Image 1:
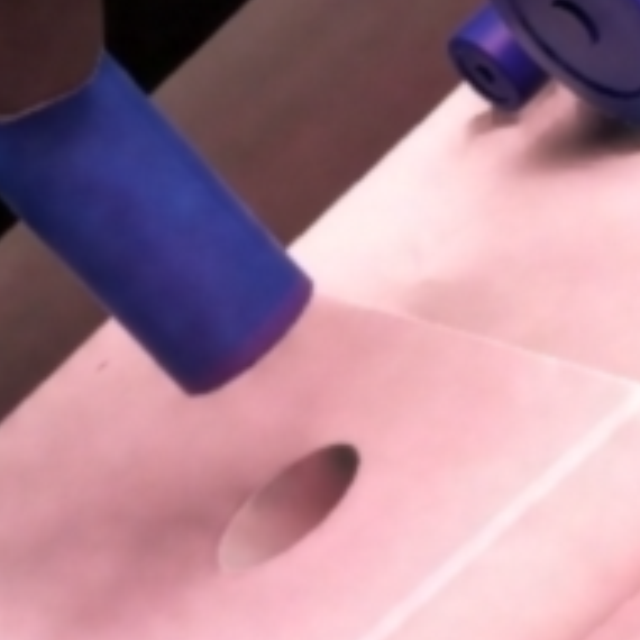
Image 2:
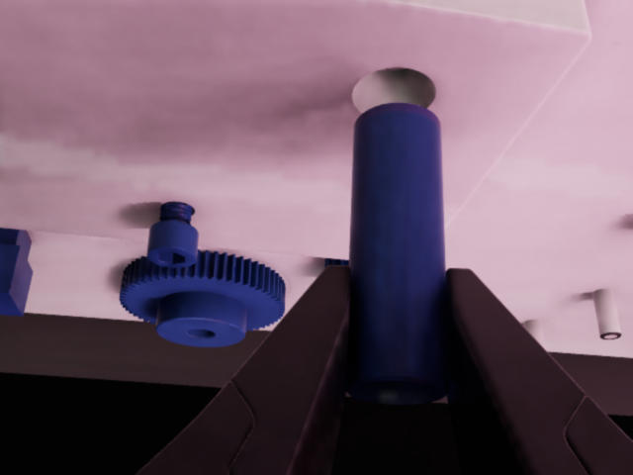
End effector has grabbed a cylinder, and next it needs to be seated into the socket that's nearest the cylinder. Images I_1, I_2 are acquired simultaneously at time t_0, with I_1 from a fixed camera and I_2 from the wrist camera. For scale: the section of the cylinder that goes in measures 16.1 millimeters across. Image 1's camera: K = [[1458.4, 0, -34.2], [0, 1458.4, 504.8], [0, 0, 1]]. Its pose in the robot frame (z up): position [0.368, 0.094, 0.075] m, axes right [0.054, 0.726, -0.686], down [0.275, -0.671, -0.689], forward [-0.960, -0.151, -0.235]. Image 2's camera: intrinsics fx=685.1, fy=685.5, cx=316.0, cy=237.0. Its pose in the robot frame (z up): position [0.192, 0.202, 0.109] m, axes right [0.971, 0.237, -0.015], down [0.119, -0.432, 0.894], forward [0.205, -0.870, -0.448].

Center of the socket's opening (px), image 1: [286, 505]
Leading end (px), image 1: [250, 341]
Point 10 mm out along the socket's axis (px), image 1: [220, 433]
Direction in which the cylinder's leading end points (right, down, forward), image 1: [0.70, 0.69, 0.20]
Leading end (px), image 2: [397, 127]
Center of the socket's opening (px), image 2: [393, 95]
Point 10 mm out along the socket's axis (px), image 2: [395, 136]
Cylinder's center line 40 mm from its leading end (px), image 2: [398, 334]
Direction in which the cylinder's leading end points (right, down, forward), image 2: [0.05, -0.90, 0.44]
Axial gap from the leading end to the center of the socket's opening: 14 mm
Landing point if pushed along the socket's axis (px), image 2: [394, 67]
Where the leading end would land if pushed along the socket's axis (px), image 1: [341, 442]
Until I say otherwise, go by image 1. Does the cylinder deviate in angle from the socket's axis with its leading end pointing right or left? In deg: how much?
Right, 1 degree
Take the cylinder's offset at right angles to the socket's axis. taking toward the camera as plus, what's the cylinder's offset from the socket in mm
-3 mm
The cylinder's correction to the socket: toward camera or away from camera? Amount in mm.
Toward camera, 3 mm.
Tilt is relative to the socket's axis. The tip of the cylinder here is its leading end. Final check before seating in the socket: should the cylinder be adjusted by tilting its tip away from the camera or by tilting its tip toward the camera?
It should be adjusted by tilting its tip 2° away from the camera.
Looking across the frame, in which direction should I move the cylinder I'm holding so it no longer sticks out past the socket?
To the left.
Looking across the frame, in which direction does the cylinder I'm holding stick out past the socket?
To the right.
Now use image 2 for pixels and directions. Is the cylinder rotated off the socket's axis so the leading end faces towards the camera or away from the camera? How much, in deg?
0 degrees
